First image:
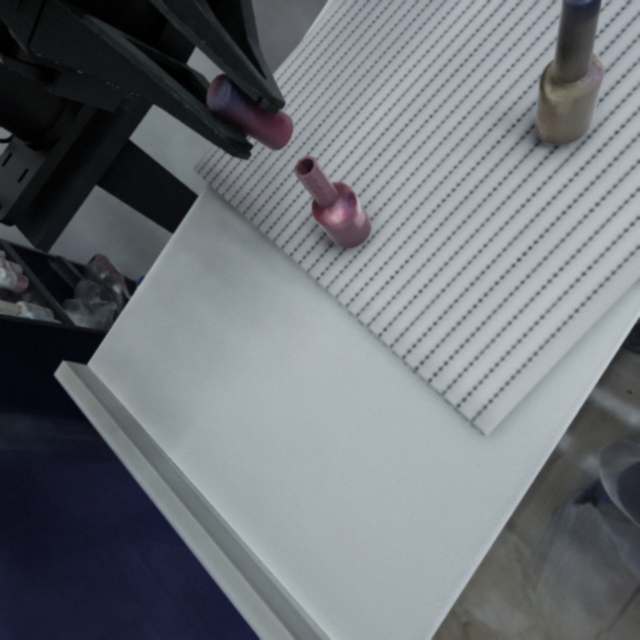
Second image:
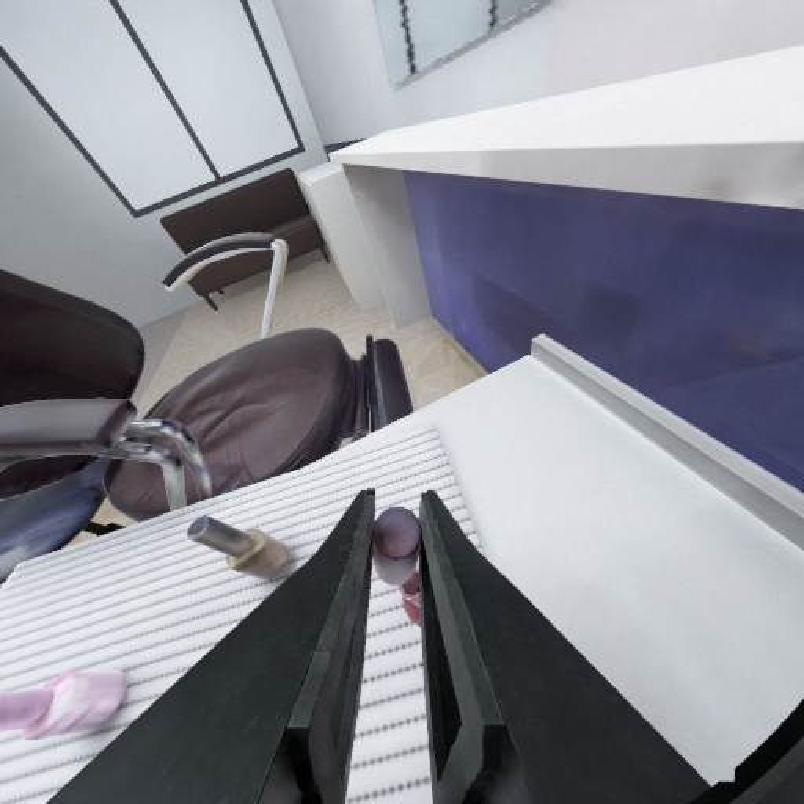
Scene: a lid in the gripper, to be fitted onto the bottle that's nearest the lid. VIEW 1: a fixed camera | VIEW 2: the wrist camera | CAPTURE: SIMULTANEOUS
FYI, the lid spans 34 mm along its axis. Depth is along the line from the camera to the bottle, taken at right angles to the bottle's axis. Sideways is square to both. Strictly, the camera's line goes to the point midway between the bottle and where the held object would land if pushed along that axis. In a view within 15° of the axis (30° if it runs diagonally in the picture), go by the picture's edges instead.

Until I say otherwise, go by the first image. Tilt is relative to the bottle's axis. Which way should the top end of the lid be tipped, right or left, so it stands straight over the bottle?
It should be tipped right.
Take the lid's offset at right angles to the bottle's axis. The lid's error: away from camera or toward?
Toward the camera.
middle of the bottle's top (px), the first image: (305, 166)
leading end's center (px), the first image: (280, 133)
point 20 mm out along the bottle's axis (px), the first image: (286, 140)
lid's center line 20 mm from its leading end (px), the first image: (245, 110)
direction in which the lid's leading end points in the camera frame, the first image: [0.62, 0.09, 0.78]
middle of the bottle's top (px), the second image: (411, 582)
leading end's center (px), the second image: (395, 560)
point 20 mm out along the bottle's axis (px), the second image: (399, 572)
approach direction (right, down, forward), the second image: [0.26, 0.66, 0.71]
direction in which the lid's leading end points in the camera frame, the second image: [-0.04, 0.67, 0.74]
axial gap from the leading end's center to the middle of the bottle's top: 27.2 mm
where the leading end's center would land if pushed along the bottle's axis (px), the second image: (412, 575)
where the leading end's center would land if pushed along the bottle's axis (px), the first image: (307, 170)
